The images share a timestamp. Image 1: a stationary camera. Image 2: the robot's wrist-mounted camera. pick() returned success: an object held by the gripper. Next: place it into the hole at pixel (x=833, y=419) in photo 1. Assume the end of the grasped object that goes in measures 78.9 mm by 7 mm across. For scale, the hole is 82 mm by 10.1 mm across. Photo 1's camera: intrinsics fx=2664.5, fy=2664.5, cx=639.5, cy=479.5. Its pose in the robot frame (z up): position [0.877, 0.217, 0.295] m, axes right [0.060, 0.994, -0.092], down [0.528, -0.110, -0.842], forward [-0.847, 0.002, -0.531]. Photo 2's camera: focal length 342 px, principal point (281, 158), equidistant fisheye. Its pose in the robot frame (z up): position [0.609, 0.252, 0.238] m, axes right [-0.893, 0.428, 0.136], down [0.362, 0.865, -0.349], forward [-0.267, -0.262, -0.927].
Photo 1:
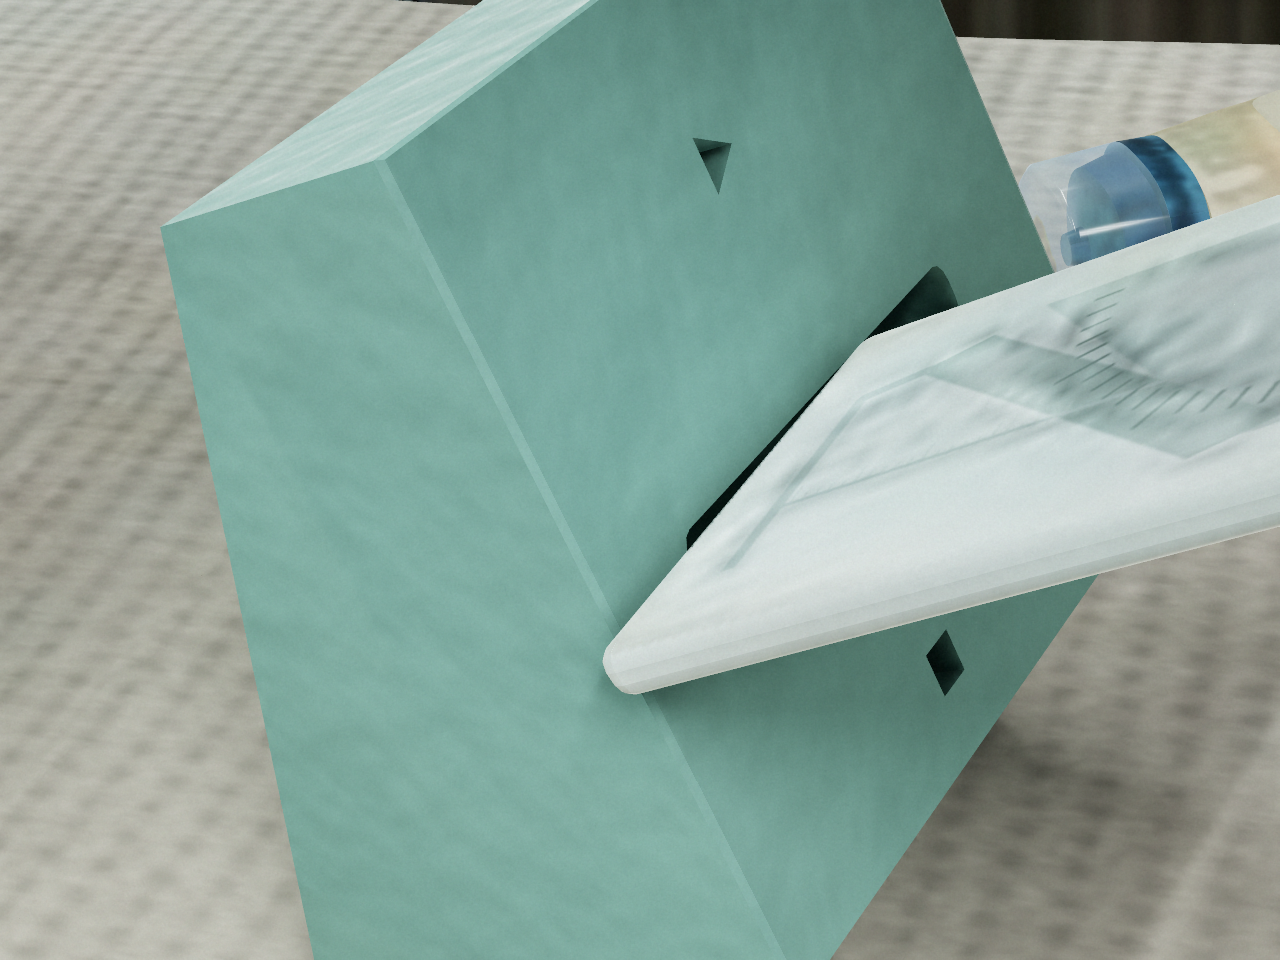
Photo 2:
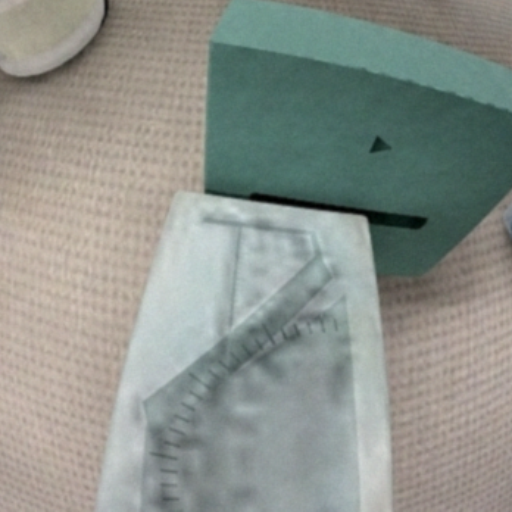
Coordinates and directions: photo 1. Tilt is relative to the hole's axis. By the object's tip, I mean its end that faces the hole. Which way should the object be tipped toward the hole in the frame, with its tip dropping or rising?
rising
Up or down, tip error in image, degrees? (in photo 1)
Down 5°
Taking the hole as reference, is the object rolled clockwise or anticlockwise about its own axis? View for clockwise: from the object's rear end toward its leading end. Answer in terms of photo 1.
anticlockwise
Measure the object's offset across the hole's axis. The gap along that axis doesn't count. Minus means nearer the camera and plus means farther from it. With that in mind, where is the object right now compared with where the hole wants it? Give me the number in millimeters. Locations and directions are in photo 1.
-29.8 mm
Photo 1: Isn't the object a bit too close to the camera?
Yes
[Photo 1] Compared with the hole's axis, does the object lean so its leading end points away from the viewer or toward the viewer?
away
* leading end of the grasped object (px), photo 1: (747, 507)
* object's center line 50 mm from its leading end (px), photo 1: (1056, 413)
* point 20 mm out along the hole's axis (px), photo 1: (952, 396)
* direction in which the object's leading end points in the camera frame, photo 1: [-0.71, 0.23, 0.67]
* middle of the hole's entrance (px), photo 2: (343, 213)
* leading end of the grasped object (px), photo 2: (272, 206)
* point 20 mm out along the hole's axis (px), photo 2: (345, 254)
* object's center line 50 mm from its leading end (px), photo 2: (261, 323)
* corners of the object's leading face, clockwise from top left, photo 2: (177, 187), (367, 213), (362, 223), (178, 198)
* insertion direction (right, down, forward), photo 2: [0.06, -0.72, 0.69]
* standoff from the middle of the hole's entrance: 4.4 mm
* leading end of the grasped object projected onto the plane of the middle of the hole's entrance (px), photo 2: (273, 198)
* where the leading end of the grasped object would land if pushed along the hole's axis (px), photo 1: (721, 511)
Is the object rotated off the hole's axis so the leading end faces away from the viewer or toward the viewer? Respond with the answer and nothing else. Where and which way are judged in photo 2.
away
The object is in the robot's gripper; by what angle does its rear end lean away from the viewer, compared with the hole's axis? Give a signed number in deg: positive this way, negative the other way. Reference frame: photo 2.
-6
